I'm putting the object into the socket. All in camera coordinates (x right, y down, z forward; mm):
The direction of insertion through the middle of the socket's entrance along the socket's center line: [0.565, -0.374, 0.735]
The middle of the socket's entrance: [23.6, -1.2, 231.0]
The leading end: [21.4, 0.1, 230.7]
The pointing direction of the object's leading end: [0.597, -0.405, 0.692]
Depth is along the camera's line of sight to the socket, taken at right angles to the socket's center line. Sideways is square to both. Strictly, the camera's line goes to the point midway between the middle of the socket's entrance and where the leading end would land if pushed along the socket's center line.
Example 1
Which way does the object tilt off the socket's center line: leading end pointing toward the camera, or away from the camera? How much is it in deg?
3.6° toward
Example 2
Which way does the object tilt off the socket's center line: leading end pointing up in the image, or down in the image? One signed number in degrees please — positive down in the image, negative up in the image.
-0.2
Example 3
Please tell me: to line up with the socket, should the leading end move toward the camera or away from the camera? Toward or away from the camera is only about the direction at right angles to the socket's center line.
toward
